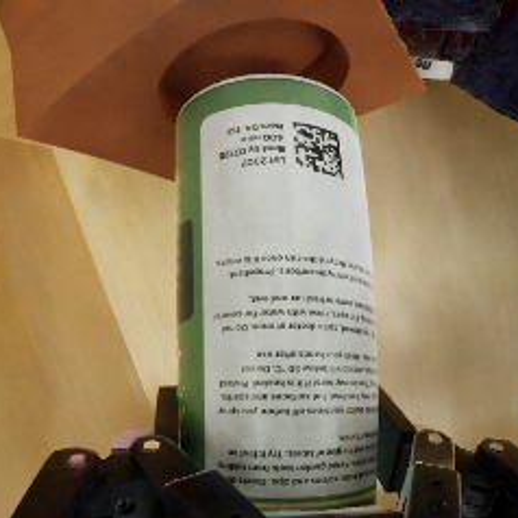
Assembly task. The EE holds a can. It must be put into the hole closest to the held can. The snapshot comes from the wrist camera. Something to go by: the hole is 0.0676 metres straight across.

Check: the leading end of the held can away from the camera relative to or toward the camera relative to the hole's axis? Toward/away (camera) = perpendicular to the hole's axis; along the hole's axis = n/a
away
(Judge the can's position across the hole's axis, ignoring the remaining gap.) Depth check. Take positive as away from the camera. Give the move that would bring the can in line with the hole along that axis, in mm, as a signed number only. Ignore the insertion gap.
-14
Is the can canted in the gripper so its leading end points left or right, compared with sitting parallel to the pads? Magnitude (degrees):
0°
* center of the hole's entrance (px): [255, 84]
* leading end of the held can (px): [266, 122]
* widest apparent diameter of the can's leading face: 177 px
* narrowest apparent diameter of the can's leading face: 90 px
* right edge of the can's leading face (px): [354, 116]
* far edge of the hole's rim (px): [270, 128]
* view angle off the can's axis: 58°
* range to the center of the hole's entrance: 17.9 cm
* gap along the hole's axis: 8 mm
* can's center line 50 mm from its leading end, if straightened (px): [302, 245]
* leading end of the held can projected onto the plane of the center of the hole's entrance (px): [260, 105]
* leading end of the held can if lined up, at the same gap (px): [261, 102]
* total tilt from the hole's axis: 11°
